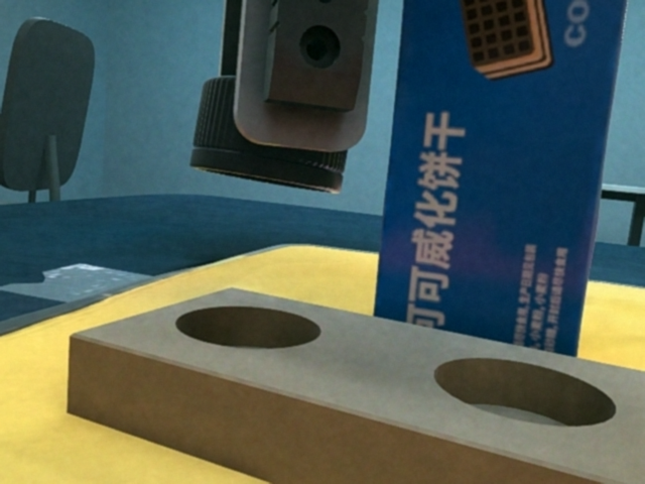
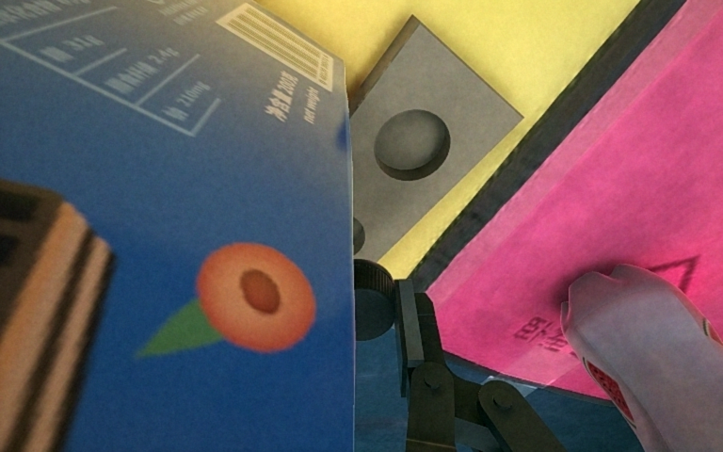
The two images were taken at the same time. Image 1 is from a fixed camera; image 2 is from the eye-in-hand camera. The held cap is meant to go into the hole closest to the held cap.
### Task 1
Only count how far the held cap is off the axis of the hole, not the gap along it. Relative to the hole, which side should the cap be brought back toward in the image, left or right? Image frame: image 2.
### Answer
Left
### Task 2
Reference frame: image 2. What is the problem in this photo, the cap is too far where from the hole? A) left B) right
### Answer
B
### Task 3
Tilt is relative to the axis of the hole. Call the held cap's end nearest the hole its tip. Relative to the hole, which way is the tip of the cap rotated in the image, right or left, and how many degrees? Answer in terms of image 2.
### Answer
Right, 4.2 degrees
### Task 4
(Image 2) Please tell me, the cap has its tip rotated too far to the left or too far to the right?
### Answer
Too far to the right.
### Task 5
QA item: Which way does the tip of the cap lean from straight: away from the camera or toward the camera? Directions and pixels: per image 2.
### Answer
The tip leans 5.5° away from the camera.
